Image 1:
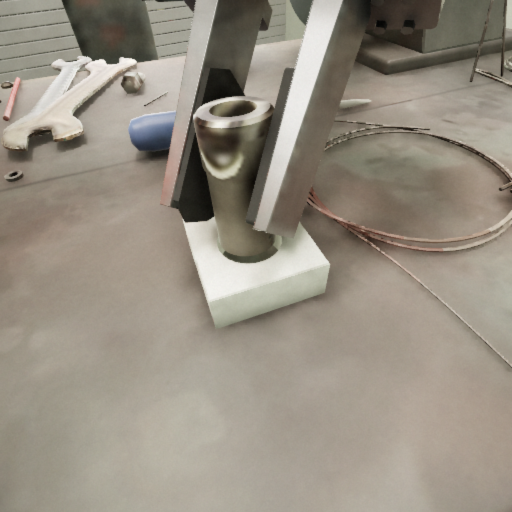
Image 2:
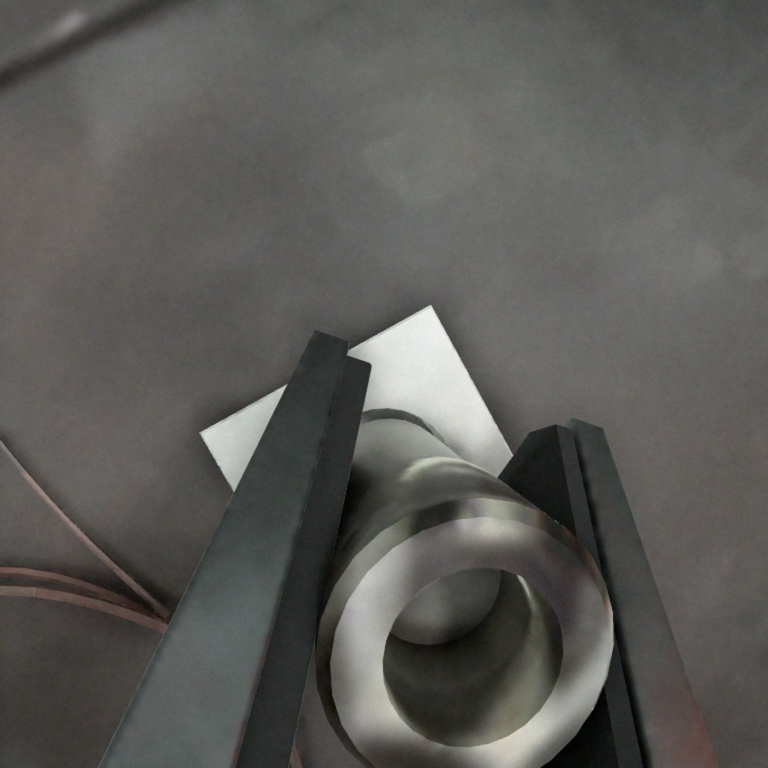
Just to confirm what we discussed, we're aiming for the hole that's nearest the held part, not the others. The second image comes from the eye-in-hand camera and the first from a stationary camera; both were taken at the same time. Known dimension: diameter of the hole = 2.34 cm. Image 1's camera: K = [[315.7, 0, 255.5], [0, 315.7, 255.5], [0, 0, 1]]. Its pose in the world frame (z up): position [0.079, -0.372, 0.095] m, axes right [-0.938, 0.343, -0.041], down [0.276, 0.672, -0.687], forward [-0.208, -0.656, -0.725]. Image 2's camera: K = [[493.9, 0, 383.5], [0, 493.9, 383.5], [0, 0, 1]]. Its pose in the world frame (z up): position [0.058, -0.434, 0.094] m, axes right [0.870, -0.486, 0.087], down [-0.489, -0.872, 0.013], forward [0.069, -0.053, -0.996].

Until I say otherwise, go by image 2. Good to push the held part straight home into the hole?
Not yet. Tilt the held part's tail end 3° left and 3° toward the top of the picture, pivoting on its leading end. Then guide it straight in.
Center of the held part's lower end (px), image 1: [247, 236]
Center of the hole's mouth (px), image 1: [249, 239]
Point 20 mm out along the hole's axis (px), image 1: [245, 193]
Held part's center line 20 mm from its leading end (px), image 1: [241, 188]
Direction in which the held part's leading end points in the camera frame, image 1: [0.08, 0.73, 0.68]
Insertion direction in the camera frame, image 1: [0.04, 0.69, 0.73]
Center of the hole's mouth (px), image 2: [384, 481]
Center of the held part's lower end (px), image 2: [388, 483]
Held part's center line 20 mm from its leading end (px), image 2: [412, 529]
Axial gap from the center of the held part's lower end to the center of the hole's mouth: 1.3 mm
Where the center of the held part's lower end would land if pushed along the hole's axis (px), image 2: [387, 481]
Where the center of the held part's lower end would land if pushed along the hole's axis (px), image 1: [248, 239]
